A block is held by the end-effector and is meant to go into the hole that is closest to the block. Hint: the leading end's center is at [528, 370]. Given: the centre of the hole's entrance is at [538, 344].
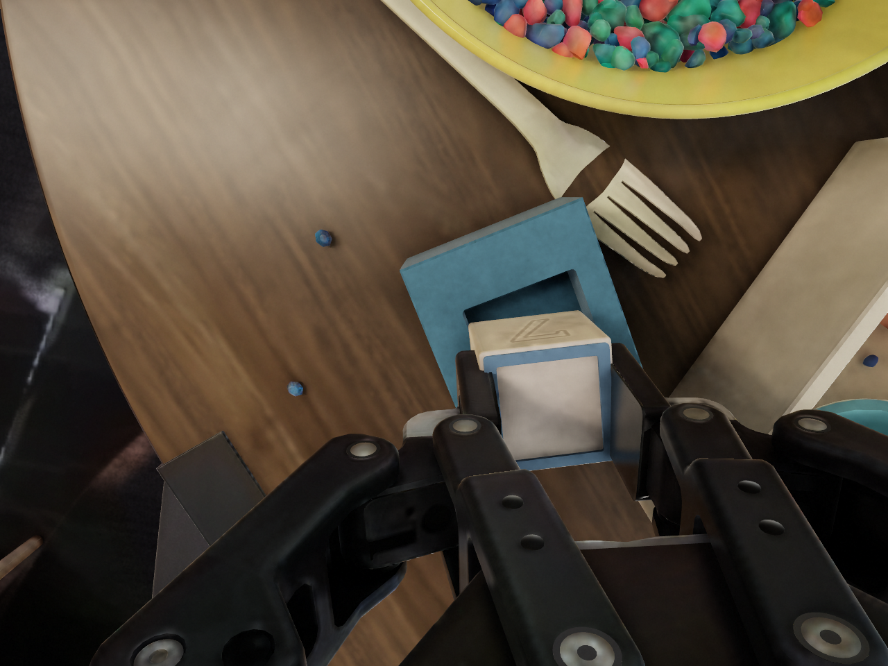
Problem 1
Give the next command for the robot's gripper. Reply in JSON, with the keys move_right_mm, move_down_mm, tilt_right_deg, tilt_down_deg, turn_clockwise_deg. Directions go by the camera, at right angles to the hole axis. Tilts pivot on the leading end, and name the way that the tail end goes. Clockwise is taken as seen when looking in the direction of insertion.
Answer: {"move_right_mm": 3.8, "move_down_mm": -4.6, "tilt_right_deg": -3, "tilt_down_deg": -3, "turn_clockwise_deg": -15}

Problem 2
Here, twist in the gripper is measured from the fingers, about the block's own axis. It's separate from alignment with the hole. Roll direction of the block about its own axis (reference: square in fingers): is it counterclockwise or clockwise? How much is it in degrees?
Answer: Counterclockwise, 4°

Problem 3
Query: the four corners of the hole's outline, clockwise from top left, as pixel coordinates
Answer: [461, 311], [574, 267], [614, 377], [504, 419]

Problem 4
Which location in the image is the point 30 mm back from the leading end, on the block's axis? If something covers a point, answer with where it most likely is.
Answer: [552, 409]

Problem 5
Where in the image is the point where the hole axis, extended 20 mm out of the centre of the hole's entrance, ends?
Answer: [548, 361]

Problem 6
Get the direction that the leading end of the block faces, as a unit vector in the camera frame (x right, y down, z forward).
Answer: [-0.06, -0.24, 0.97]

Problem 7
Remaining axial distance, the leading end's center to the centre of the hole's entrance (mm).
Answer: Can't tell exactly from nearly end-on: roughly 4 to 25 mm. A look from the side would help.

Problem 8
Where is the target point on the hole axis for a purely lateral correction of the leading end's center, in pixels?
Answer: [543, 353]

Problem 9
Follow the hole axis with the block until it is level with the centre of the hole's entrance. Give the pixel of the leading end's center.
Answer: [524, 360]

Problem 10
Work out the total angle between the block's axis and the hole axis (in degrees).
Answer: 4°
